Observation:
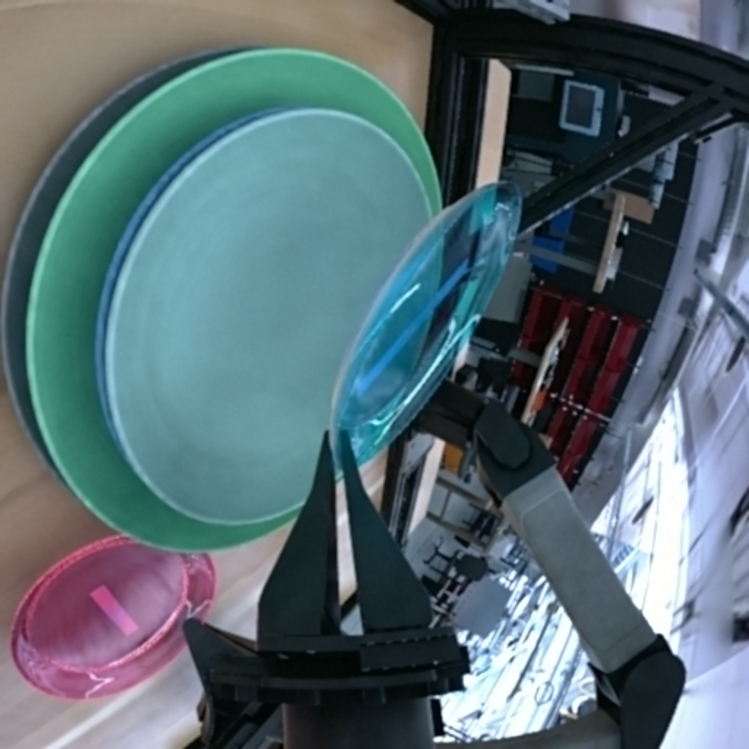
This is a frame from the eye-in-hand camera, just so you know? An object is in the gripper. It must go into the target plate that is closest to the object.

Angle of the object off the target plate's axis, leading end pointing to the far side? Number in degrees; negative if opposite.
-9
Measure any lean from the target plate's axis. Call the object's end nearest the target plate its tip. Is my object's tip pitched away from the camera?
No.
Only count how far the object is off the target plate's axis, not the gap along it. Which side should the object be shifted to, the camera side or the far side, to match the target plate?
The camera side, 30.4 mm.
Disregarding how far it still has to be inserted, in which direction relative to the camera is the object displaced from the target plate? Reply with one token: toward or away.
away
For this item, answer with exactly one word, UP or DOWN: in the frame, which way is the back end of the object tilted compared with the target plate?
DOWN
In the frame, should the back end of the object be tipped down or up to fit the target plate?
up
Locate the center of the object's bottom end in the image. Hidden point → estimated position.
(417,320)
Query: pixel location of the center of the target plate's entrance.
(324,337)
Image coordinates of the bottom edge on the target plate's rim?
(262,513)
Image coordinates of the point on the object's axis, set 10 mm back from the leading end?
(434,330)
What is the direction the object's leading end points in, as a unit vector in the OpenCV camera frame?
[-0.79, -0.54, 0.30]
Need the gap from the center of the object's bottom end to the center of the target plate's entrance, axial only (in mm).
26.3 mm
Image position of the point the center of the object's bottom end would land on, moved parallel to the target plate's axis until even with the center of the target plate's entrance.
(374,305)
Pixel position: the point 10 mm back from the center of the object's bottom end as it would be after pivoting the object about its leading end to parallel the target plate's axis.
(435,327)
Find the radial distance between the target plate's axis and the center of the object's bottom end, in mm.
38.3 mm
